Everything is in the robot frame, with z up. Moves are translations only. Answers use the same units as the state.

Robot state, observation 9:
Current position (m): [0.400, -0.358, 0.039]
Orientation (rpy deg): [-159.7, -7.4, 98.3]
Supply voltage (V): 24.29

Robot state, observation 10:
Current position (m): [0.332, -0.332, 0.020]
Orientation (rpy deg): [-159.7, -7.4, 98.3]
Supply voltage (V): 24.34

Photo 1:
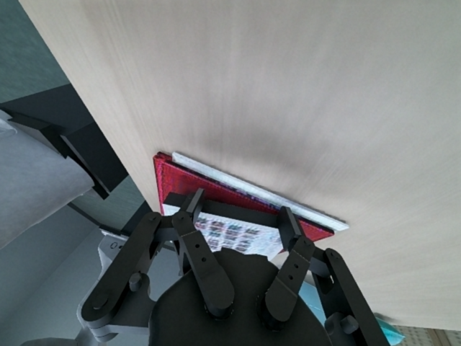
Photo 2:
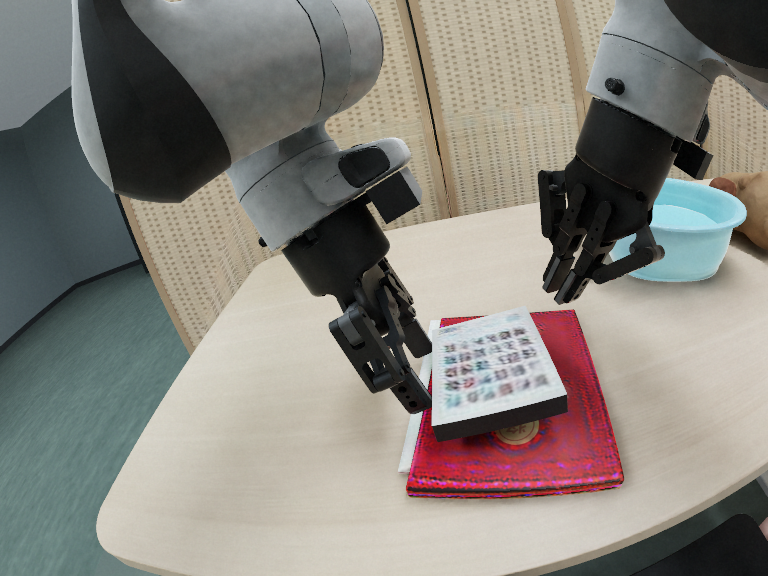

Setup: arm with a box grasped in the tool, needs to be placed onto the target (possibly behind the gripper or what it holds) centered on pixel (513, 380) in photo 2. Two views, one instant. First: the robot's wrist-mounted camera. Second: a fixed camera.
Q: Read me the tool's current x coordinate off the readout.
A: 0.332 m
